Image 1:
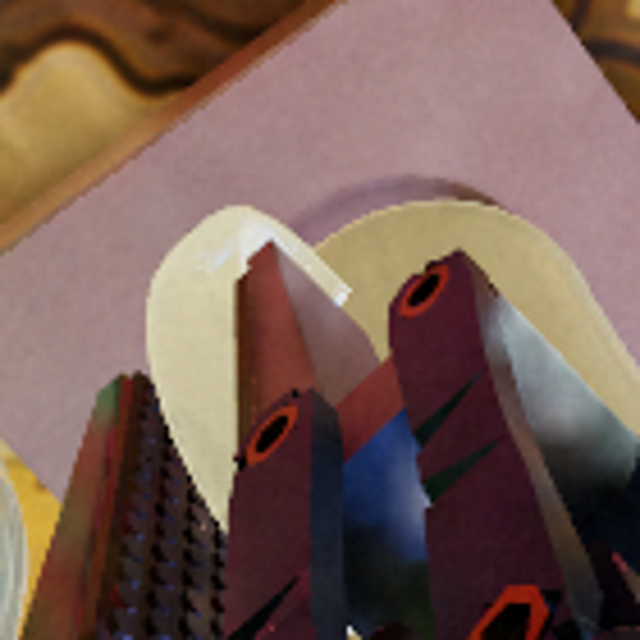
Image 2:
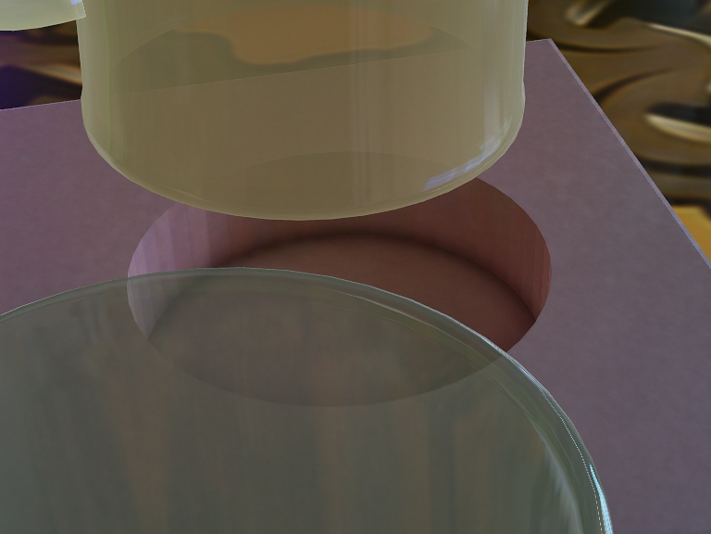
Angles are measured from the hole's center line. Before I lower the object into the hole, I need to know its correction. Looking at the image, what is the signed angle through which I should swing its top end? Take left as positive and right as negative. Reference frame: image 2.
2°
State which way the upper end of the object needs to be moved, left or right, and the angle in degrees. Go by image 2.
Left, 2 degrees
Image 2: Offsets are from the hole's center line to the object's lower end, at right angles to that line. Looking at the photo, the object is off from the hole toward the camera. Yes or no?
No
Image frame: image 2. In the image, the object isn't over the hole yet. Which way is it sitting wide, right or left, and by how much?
Left, 5 mm
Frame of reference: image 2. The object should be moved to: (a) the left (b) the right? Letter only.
b
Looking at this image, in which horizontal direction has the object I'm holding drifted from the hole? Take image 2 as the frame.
To the left.
